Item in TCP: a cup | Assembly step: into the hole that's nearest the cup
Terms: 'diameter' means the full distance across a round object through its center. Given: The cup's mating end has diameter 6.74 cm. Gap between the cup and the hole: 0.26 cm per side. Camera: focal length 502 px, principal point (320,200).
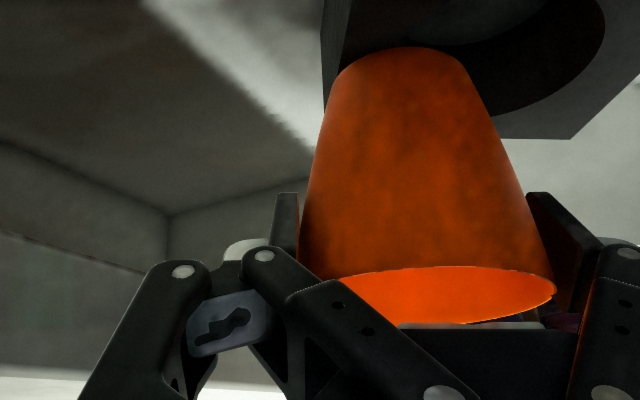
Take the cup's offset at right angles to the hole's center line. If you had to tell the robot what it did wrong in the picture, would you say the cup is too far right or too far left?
I'd say it's too far left.
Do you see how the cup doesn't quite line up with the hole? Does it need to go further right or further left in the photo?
It needs to go further right.
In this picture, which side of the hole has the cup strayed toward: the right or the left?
It has strayed toward the left.
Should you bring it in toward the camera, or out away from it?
In toward the camera
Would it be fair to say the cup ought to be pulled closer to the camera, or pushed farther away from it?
pulled
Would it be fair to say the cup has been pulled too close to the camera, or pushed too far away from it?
pushed
